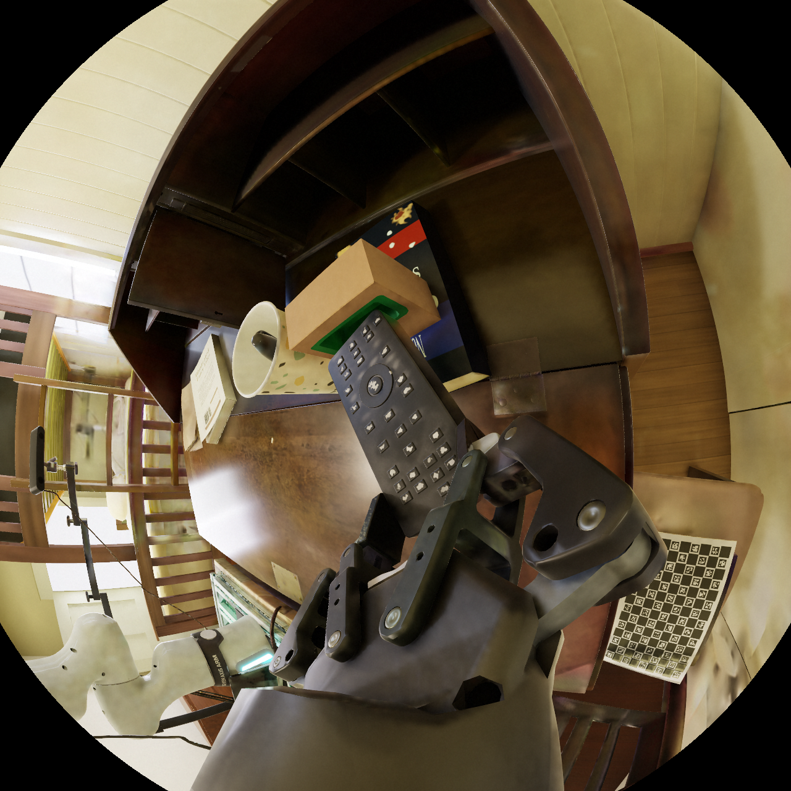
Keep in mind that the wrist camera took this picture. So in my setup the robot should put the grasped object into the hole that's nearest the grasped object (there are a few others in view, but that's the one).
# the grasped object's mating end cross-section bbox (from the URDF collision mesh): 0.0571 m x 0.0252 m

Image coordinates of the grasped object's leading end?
[361, 341]
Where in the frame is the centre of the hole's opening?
[358, 329]
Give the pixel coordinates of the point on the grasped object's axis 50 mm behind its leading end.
[389, 392]
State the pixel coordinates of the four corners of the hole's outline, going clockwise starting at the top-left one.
[317, 345], [375, 301], [402, 313], [344, 352]
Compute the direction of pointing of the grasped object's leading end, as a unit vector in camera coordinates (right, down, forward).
[-0.42, -0.73, 0.55]
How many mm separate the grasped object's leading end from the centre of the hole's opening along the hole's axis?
10.5 mm
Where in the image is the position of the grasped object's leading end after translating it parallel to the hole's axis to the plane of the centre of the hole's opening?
[358, 329]
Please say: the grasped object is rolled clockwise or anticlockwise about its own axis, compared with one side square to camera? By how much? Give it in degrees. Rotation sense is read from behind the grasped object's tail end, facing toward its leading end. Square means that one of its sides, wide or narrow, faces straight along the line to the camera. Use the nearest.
Anticlockwise, 26 deg
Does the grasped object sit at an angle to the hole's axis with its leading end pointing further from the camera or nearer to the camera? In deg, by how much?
Further, 17 deg
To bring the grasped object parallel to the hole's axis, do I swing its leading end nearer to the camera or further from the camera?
Nearer
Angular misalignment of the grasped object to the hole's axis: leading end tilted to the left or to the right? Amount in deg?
Left, 11 deg
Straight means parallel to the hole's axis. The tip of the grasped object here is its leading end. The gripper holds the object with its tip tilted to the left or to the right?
The tip is tilted to the left.
